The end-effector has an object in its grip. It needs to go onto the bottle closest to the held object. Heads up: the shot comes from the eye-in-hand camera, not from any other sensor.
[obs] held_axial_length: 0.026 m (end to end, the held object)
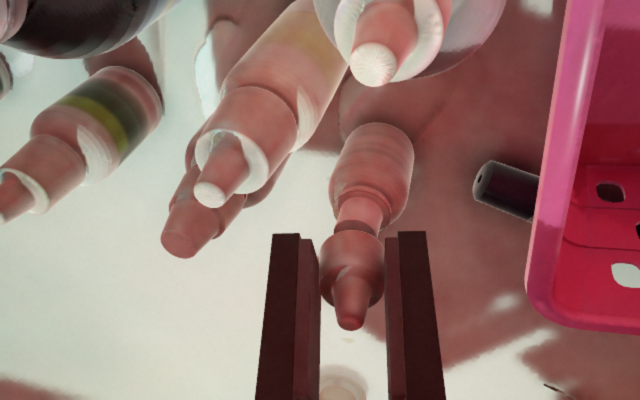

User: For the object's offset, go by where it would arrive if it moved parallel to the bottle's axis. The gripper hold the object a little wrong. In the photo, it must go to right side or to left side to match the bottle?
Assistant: Left side
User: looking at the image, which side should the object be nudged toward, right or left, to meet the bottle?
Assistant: left
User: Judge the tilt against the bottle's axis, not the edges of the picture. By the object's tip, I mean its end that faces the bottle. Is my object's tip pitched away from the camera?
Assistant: Yes.
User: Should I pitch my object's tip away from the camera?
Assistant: No.
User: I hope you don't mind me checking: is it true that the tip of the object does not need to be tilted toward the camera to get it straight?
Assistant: No
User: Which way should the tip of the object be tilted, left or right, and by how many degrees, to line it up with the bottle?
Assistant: Right, 9 degrees
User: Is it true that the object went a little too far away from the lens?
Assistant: Yes
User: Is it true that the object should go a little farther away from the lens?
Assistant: No
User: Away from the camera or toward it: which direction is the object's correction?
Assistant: Toward the camera.
